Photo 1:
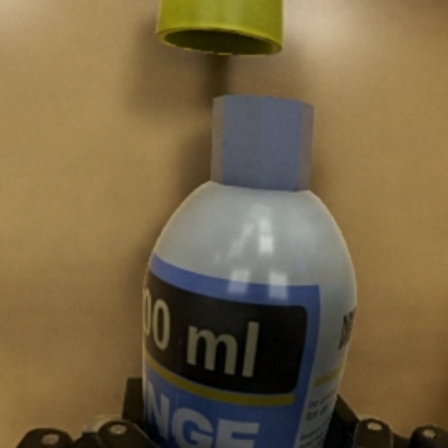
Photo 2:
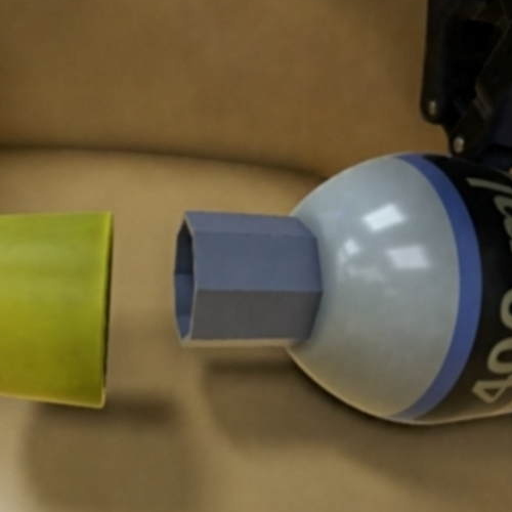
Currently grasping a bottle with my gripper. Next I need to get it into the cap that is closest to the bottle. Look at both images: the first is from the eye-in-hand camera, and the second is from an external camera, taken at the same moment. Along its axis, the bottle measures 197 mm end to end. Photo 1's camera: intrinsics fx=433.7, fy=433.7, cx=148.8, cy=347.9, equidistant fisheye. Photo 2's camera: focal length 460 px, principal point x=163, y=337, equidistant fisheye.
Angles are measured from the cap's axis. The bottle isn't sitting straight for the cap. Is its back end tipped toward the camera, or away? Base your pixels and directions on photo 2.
Away
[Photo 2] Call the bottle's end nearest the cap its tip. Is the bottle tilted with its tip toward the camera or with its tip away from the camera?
It's tilted 2° with its tip toward the camera.
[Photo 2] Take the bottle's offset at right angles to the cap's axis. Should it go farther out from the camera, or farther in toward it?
Farther in toward the camera, 13 mm.
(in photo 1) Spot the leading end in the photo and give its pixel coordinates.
x=263, y=101
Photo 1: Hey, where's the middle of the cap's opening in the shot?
x=218, y=43
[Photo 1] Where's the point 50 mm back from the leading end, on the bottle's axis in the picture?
x=252, y=269
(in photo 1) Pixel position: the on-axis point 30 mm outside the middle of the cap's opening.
x=209, y=148
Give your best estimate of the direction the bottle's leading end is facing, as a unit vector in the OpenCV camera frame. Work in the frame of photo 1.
[0.01, -0.89, -0.46]
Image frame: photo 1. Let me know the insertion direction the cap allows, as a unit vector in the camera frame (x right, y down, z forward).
[0.07, -0.87, -0.48]
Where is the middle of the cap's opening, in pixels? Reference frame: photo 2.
x=108, y=309
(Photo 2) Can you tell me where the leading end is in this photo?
x=183, y=280
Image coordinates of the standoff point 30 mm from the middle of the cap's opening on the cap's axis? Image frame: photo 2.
x=274, y=319
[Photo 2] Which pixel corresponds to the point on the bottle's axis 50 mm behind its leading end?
x=390, y=286
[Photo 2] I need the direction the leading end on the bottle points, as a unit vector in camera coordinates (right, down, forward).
[-0.99, 0.01, -0.12]
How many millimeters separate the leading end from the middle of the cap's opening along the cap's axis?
15 mm
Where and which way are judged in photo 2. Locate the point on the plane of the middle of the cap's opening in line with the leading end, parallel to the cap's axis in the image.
x=111, y=276
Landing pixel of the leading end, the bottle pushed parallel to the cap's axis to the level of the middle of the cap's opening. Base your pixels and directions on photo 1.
x=268, y=53
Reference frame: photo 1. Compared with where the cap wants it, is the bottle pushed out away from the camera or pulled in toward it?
Pushed out
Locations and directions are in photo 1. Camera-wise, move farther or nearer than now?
Nearer
